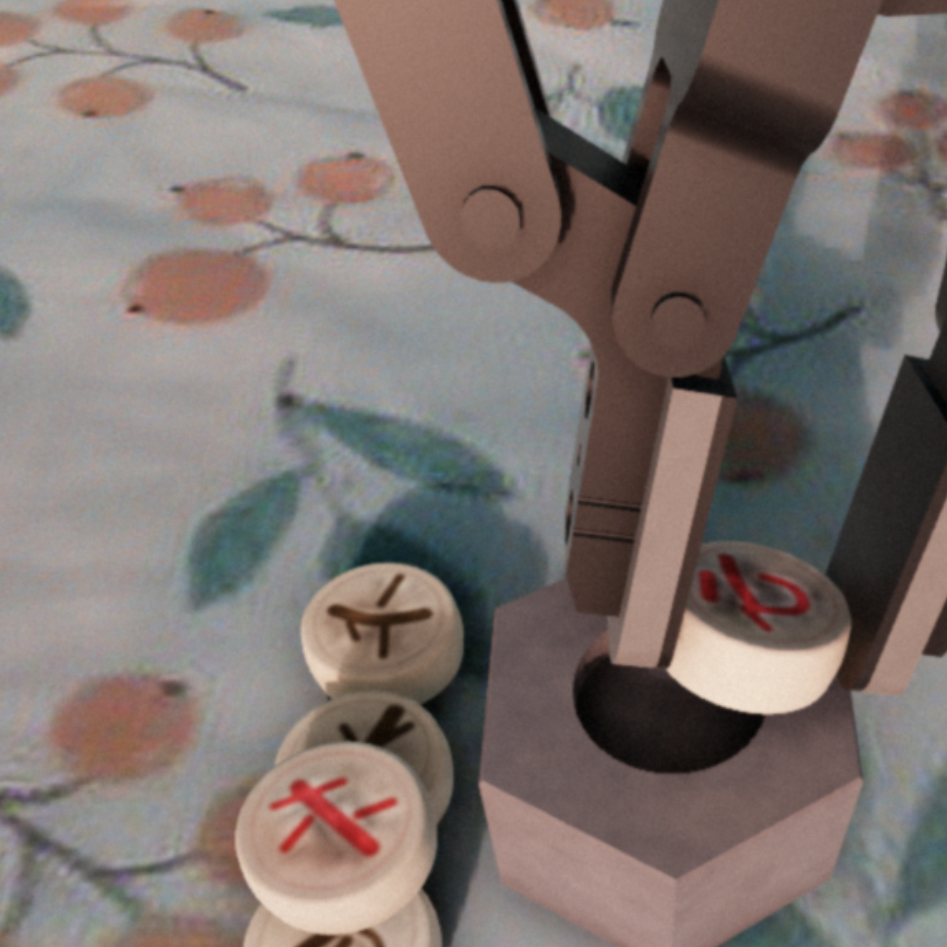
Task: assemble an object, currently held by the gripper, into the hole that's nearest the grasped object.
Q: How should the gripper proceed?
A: Tilt the object's tail end 9° left and 17° towards the camera, pivoting on its bottom. Shift the object 8.8 mm left and 3.0 mm towards the camera. Then slide it straight in.
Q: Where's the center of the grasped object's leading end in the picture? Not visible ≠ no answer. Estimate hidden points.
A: (741, 654)
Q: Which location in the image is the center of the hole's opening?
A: (671, 688)
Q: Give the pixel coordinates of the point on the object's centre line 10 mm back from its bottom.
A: (760, 593)
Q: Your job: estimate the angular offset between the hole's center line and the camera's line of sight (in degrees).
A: 34°
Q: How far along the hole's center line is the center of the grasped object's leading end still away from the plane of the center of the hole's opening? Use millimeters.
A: 5.0 mm
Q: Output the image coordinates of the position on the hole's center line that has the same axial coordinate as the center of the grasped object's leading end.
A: (672, 666)
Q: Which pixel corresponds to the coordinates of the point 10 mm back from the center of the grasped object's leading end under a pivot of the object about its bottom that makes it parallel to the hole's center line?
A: (747, 606)
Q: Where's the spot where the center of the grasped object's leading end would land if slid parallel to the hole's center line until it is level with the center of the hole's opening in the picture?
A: (738, 676)
